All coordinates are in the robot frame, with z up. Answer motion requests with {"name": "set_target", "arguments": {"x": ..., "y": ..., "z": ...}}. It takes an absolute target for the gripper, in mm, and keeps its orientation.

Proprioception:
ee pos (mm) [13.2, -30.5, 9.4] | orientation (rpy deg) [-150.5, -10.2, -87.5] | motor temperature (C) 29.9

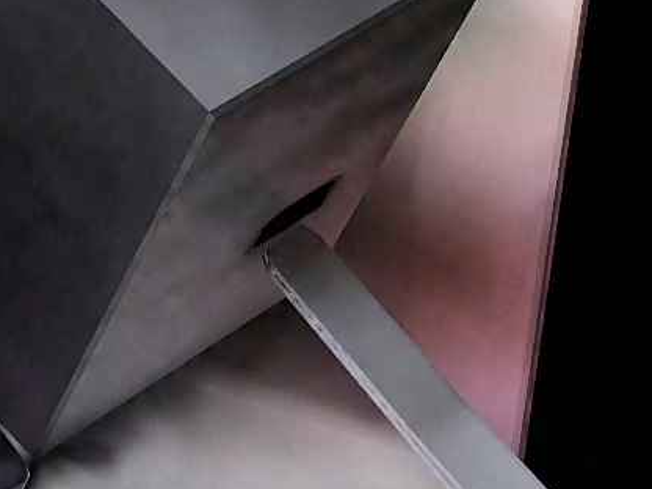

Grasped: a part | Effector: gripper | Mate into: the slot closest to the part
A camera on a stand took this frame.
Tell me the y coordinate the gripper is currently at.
-30.5 mm
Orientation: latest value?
[-150.5, -10.2, -87.5]
